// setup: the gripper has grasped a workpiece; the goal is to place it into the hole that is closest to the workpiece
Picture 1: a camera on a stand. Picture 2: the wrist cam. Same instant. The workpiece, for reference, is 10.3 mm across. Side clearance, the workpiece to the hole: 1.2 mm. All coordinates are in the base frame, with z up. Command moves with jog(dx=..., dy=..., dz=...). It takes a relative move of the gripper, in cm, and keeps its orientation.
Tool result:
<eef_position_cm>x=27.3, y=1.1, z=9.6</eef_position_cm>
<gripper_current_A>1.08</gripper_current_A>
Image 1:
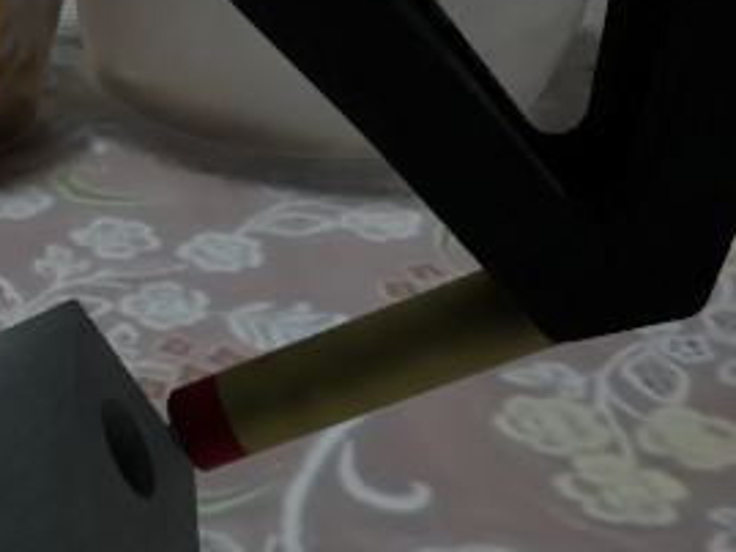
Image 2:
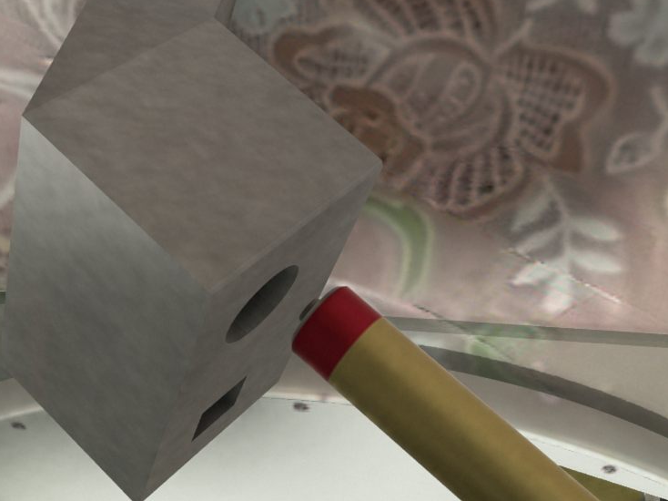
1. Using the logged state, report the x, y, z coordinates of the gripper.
x=27.3, y=1.1, z=9.6
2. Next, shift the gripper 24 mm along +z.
jog(dx=0.0, dy=0.0, dz=2.4)
